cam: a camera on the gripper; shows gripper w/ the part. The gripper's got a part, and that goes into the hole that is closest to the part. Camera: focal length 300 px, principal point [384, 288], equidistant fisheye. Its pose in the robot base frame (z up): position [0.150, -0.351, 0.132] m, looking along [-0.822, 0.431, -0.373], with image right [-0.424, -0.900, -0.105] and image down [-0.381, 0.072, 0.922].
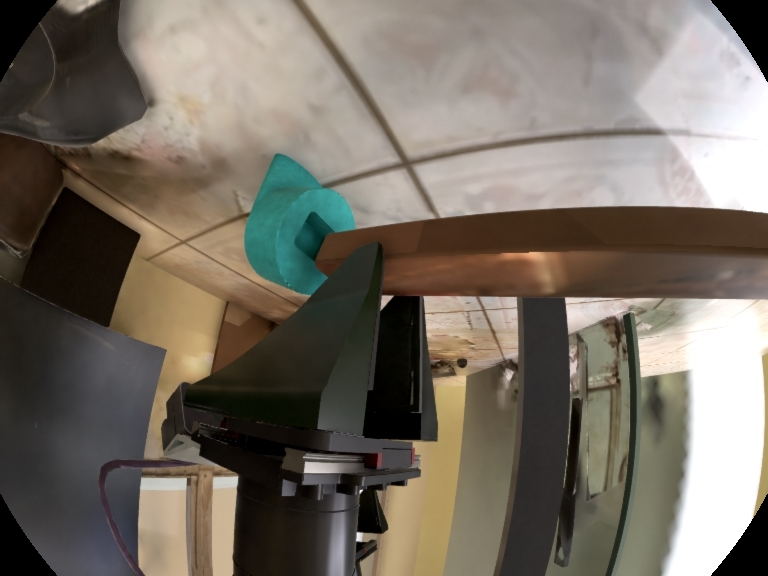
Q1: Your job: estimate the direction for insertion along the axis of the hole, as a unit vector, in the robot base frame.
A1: [0.00, 0.94, -0.33]

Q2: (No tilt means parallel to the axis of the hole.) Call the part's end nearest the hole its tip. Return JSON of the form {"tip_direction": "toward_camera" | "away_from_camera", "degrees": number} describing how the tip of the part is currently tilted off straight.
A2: {"tip_direction": "away_from_camera", "degrees": 2}

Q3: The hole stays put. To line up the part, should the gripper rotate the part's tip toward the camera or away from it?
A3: Rotate the tip 2° toward the camera.

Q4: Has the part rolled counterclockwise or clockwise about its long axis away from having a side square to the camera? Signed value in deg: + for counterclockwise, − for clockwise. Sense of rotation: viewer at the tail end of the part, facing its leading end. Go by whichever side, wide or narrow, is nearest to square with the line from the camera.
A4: -34

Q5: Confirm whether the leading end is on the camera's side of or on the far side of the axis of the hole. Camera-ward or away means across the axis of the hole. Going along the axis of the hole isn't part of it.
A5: far side

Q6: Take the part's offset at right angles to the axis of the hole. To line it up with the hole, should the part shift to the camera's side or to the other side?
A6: the camera's side

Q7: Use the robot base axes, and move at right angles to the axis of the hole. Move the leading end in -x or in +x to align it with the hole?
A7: +x

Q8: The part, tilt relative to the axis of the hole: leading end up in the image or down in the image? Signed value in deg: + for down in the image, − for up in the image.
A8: 13

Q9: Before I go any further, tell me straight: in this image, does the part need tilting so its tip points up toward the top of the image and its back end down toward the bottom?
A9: Yes

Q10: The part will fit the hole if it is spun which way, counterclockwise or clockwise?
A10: counterclockwise

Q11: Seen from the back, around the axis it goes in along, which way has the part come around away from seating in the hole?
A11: Clockwise

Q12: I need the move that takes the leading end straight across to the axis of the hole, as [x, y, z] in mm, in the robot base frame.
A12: [7.8, -2.7, -7.7]

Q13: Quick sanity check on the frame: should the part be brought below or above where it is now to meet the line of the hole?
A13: Above

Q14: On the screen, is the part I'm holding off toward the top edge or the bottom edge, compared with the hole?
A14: bottom

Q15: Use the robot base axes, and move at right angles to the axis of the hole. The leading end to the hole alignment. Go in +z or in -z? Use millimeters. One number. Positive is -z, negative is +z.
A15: 8
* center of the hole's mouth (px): [320, 242]
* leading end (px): [340, 265]
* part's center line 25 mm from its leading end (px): [375, 263]
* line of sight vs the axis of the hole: 44°
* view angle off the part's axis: 48°
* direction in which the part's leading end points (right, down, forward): [-0.83, -0.01, 0.56]
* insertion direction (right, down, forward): [-0.81, -0.24, 0.53]
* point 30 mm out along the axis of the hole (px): [359, 250]
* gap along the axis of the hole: 15 mm
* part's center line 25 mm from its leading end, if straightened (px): [374, 274]
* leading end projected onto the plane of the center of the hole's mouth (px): [322, 260]
